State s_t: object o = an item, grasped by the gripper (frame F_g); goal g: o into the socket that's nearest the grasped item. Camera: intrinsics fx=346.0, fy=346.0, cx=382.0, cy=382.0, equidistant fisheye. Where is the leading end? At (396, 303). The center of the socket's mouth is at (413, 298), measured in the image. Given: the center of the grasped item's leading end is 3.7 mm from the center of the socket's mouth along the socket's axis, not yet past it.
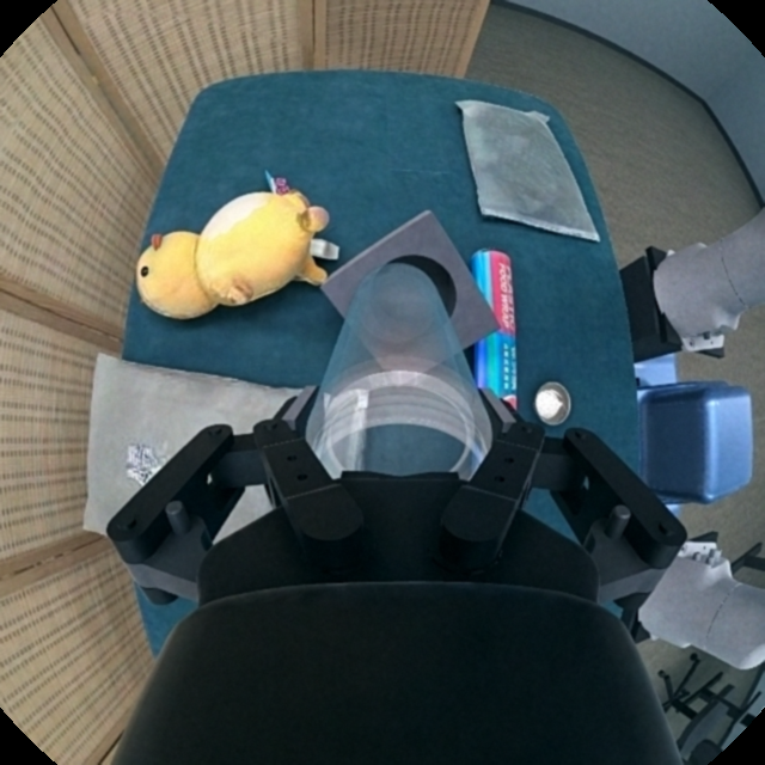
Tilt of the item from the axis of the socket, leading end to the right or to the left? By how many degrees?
left, 1 degree

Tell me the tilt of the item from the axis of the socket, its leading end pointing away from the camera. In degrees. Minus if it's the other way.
-1

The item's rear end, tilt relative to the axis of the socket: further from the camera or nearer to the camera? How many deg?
further, 1 degree

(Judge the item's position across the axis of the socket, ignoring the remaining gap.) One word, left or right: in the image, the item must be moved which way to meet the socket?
right

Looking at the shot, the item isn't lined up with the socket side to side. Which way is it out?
Left

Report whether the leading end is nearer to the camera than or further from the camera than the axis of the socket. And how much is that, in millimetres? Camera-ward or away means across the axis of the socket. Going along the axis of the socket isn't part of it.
further, 2 mm
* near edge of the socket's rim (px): (410, 255)
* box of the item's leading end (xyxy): [355, 262, 438, 341]
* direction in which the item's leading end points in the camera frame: [0.03, -0.51, 0.86]
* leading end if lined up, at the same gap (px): (413, 299)
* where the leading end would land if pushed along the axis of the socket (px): (396, 301)
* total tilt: 1 degree
